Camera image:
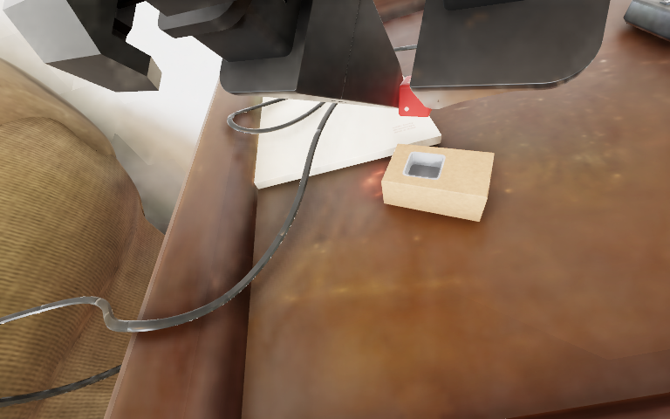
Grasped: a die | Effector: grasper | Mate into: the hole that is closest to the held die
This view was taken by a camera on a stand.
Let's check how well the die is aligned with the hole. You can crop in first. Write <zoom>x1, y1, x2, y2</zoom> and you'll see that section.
<zoom>360, 70, 480, 190</zoom>
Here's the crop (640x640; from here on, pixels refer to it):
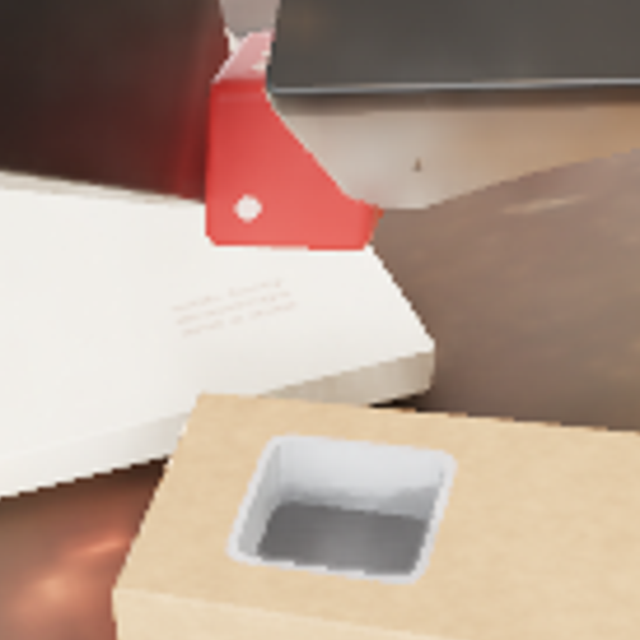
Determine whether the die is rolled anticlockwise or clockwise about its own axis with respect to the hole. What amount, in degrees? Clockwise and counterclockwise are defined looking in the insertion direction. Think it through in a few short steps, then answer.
Across its leading end, its midline runs from (219, 218) to (383, 223)
Matched to the hole, that would run from (220, 217) to (382, 225)
So it's rolled about 2° anticlockwise
Answer: anticlockwise, 2 degrees
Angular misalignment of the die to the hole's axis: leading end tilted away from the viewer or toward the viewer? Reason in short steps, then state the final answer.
If it were straight, the die would be seen about 56° from end-on
It's seen about 67° from end-on
Its back end leans 67 - 56 = 11° away from the viewer, so its leading end points toward the viewer
Answer: toward
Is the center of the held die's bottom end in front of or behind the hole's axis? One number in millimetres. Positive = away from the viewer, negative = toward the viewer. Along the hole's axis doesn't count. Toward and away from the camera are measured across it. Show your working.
Leading end at (299, 221), hole at (341, 505)
Gap along the axis ≈ 24.8 mm
Pushed straight in, it lands at (296, 436)
Its miss has a component of 70.6 px away from the viewer
Scale that way ≈ 6.93 px/mm
Offset = 70.6 / 6.93 = 10.2 mm
Answer: +10.2
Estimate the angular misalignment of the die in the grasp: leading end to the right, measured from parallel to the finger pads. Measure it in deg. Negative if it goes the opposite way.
-2
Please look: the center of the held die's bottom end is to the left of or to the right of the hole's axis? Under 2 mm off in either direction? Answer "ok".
left
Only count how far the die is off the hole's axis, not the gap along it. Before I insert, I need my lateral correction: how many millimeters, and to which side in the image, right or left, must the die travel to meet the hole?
4.5 mm, right
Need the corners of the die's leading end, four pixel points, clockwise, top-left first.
(237, 187), (396, 191), (369, 258), (200, 252)
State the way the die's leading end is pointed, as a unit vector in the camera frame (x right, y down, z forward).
[0.14, 0.74, 0.66]
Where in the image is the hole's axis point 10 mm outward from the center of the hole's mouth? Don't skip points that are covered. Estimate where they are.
(345, 425)
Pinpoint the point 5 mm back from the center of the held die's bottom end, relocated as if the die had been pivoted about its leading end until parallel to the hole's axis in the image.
(300, 169)
